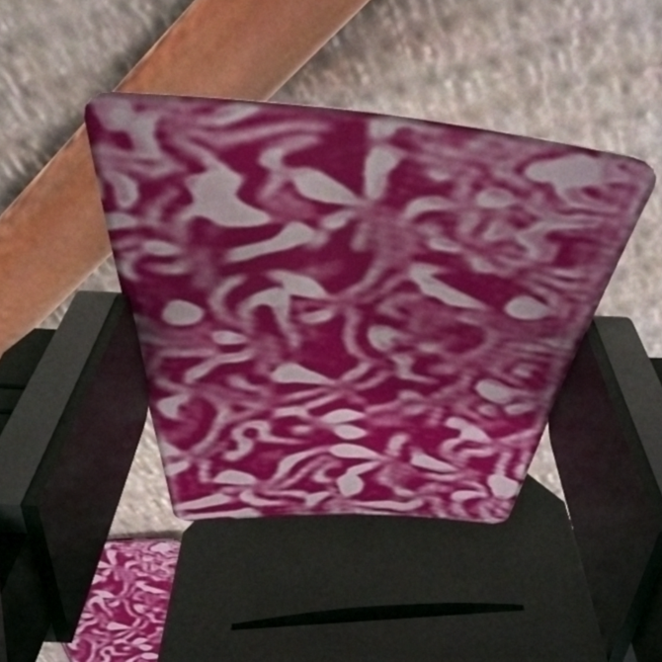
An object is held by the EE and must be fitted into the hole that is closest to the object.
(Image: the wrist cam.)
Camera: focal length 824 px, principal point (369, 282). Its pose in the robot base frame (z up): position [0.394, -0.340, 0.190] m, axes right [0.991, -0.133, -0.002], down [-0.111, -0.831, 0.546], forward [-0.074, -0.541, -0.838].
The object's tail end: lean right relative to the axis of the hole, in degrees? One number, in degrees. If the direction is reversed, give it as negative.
6

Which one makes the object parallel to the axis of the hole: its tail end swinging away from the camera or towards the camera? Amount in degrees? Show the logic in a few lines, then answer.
If it were straight, the object would be seen about 41° from end-on
It's seen about 27° from end-on
Its tail end leans 41 - 27 = 14° towards the camera, so its leading end points away from the camera
=> 14 degrees away

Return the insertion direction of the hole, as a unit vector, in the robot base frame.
[-0.05, -1.00, 0.00]

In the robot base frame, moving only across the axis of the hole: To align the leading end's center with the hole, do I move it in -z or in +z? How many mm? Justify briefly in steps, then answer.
Move right ≈ 3.6 mm, along [0.99, -0.05, -0.12]
Move away from the camera ≈ 2.6 mm, along [-0.12, 0.01, -0.99]
z: 3.6 × -0.12 + 2.6 × -0.99 = -3.0 mm
=> 3.0 mm -z

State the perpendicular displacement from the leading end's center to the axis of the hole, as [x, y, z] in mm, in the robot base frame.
[3.3, -0.2, -3.0]

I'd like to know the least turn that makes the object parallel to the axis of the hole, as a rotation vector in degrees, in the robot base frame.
[-14, 1, 7]

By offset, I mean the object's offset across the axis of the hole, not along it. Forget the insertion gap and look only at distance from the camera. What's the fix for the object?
Move it away from the camera.

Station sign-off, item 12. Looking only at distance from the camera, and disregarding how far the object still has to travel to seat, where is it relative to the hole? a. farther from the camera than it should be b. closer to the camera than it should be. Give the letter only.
b
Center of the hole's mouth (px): (376, 613)
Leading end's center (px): (344, 519)
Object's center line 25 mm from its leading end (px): (348, 443)
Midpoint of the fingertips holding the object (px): (353, 367)
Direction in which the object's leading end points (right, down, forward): [-0.05, 0.68, 0.73]
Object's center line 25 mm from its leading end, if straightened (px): (329, 413)
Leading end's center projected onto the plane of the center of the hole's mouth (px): (360, 627)
